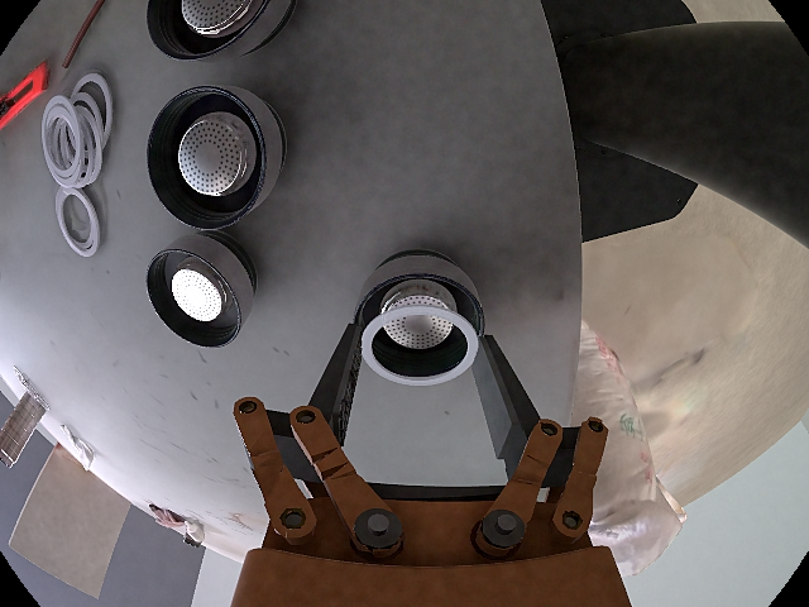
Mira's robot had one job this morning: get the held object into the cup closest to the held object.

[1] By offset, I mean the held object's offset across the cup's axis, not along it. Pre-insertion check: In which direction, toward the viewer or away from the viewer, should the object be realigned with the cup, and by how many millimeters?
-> Toward the viewer, 4.7 mm
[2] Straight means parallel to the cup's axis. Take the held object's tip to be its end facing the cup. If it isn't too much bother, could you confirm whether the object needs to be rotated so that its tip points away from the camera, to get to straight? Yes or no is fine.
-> Yes
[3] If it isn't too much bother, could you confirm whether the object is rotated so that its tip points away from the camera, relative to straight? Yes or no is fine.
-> No
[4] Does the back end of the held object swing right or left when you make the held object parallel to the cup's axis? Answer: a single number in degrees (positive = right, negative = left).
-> 1
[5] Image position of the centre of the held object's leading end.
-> (419, 348)
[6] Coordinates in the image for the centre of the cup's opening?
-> (418, 332)
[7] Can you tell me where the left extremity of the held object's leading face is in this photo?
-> (361, 348)
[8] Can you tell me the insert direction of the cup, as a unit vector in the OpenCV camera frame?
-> [0.02, -0.56, 0.83]
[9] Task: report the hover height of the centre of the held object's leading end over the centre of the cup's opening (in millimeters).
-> 7.3
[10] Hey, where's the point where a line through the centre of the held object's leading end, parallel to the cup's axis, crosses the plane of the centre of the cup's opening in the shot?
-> (419, 339)
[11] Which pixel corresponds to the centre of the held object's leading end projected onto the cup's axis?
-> (419, 341)
